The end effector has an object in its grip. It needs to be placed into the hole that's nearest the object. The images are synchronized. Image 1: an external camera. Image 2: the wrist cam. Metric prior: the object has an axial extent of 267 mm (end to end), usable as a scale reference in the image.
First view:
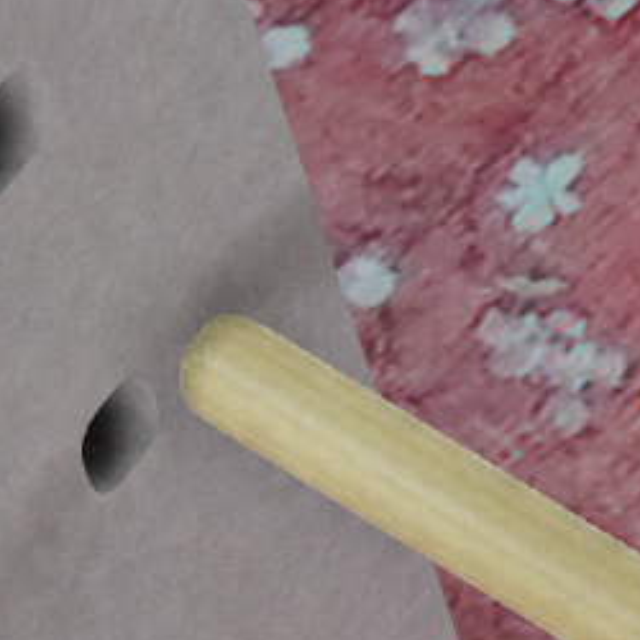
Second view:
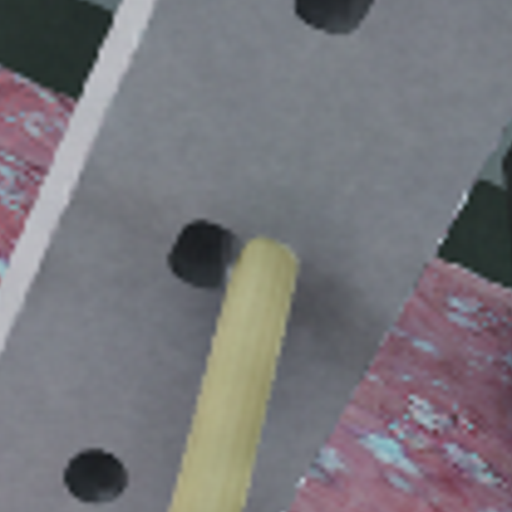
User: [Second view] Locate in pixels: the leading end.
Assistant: (268,254)
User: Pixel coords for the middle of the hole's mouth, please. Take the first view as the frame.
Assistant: (120,433)
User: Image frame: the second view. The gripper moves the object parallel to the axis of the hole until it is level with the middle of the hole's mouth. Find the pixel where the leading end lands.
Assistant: (269,242)
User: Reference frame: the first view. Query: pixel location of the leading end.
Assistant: (193,348)
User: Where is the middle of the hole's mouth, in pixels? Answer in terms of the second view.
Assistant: (205,255)
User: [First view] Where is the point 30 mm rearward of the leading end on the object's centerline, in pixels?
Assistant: (566,576)
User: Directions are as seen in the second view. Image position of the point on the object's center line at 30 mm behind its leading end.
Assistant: (225,432)
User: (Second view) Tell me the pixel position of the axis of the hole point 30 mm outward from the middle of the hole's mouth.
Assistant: (190,373)
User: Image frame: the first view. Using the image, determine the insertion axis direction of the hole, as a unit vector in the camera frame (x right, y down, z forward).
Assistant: [-0.78, -0.31, 0.54]
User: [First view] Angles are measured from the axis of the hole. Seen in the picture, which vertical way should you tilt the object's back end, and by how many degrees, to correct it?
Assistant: Up, 7°
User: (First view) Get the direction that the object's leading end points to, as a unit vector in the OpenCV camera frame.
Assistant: [-0.81, -0.48, 0.33]
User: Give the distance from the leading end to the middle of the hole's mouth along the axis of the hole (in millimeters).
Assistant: 3.2 mm
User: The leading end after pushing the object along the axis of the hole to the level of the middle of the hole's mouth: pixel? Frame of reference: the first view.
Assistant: (155,331)
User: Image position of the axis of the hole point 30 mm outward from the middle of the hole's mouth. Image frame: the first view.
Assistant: (481,597)
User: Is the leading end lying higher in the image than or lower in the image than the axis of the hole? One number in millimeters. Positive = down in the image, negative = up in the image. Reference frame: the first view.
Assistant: -7.3
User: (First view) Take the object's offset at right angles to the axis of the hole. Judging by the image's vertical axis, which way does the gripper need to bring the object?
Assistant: Down
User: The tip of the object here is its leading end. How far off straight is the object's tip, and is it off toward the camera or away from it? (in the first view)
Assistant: 14°, toward the camera
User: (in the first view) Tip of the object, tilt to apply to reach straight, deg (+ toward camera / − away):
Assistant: -14°
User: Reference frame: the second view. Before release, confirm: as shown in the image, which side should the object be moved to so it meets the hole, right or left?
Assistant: Left
